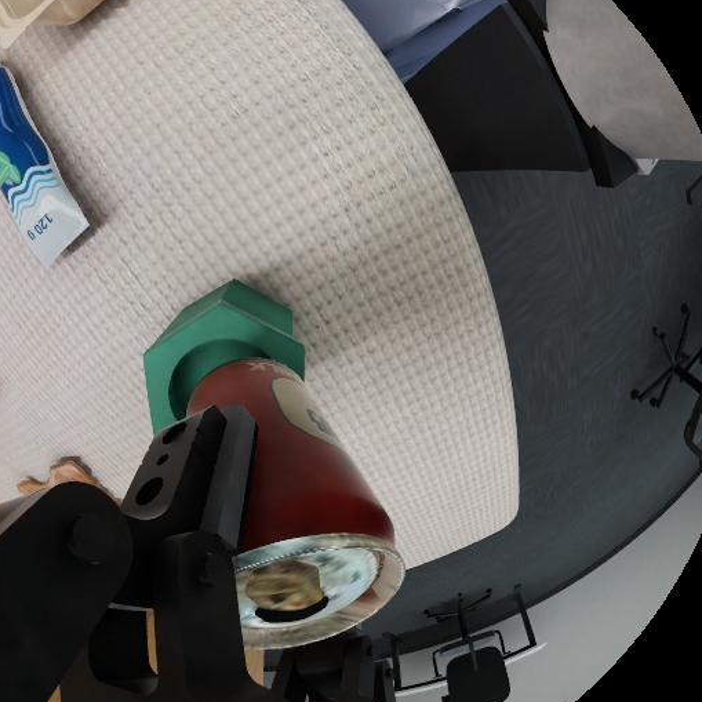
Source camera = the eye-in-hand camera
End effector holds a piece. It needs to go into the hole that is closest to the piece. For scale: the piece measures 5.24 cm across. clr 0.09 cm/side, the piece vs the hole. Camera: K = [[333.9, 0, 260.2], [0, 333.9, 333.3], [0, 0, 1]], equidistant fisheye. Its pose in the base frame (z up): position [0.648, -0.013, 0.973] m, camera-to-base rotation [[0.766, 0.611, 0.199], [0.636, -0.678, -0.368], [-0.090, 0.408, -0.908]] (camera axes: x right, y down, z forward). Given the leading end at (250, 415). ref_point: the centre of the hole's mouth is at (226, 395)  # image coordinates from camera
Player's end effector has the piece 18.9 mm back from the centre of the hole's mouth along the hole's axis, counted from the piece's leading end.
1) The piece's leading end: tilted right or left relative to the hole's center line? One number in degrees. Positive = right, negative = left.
-1
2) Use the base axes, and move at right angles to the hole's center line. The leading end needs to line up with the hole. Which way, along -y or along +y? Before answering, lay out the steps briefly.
Move right ≈ -9.1 mm, along [0.70, 0.68, -0.23]
Move farther from the camera ≈ -3.2 mm, along [0.71, -0.66, 0.22]
y: -9.1 × 0.68 + -3.2 × -0.66 = -4.1 mm
Answer: -y
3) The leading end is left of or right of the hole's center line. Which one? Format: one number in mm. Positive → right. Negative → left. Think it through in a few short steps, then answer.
Leading end at (250, 415), hole at (226, 395)
Gap along the axis ≈ 18.9 mm
Pushed straight in, it lands at (246, 399)
Its miss has a component of 19.5 px right
Scale that way ≈ 2.14 px/mm
Offset = 19.5 / 2.14 = 9.1 mm
Answer: 9.1
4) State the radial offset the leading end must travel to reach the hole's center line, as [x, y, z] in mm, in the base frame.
[-8.6, -4.1, 1.4]
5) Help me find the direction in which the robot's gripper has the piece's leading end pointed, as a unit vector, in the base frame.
[-0.09, -0.26, -0.96]
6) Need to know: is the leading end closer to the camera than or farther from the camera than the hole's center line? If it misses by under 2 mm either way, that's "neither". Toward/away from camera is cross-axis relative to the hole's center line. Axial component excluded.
farther
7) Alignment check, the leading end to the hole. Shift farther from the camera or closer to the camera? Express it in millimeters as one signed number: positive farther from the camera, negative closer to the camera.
-3.2
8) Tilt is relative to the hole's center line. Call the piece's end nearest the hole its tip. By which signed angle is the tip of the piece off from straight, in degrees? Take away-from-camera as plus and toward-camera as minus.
-6°
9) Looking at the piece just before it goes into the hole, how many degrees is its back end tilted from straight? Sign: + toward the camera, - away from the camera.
-6°
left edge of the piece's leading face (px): (187, 424)
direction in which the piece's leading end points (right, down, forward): [-0.14, -0.27, 0.95]
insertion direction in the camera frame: [-0.12, -0.17, 0.98]
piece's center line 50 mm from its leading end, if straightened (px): (265, 485)
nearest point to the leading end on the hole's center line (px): (227, 411)
